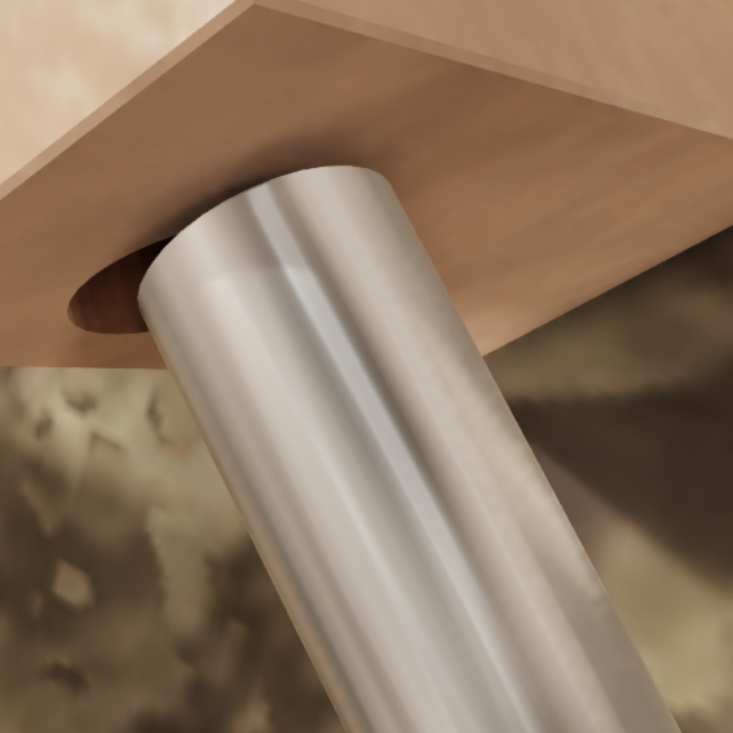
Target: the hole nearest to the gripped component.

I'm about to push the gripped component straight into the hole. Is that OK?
No. Tilt the gripped component's back end 7° left and 5° to the far side, pivoting on its leading end. Move the gripped component 6.0 mm left and 11.3 mm to the far side. Then push it straight in.
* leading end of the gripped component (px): [264, 247]
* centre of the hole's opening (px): [194, 279]
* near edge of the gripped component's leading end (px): [246, 186]
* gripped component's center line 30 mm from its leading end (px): [459, 628]
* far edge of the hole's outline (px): [209, 317]
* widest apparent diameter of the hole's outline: 262 px
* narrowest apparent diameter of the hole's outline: 89 px
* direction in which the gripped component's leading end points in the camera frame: [-0.38, -0.77, 0.52]
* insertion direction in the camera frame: [-0.28, -0.85, 0.44]
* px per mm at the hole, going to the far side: 4.1
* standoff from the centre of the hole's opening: 3.4 mm
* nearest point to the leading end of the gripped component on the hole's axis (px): [206, 316]
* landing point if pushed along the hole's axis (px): [250, 207]
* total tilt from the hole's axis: 9°
